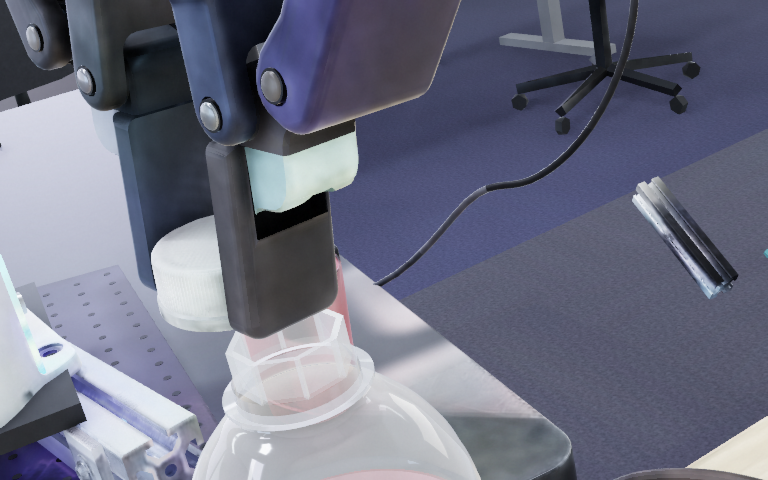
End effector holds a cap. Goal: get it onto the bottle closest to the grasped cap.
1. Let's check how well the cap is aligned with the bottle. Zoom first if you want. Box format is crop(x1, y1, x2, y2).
crop(110, 130, 440, 460)
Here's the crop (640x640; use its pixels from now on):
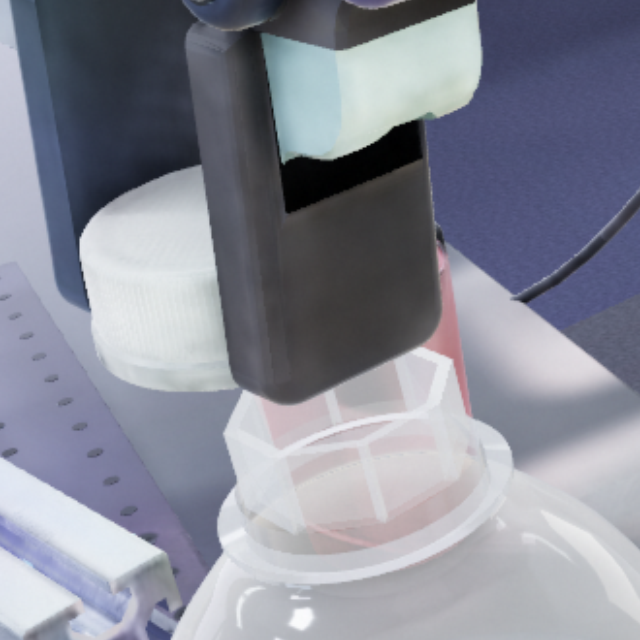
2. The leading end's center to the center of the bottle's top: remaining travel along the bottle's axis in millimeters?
6 mm
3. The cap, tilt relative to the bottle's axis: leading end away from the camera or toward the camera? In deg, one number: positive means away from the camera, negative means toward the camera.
4
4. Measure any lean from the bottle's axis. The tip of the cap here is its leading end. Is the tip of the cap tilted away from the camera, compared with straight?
Yes
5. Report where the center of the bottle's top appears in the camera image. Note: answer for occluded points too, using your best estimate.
(339,395)
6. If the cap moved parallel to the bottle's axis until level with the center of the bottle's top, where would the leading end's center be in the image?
(253,373)
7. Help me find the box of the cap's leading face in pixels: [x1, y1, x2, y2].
[97, 254, 377, 393]
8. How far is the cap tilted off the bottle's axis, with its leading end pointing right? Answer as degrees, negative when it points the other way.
-4
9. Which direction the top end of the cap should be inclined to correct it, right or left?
It should be inclined to the left.
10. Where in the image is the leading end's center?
(237,319)
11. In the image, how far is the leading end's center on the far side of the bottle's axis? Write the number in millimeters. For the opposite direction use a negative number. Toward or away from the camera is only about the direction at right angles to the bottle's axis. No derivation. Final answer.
11
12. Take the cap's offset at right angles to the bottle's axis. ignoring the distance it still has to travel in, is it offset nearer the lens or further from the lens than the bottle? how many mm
further from the lens, 11 mm
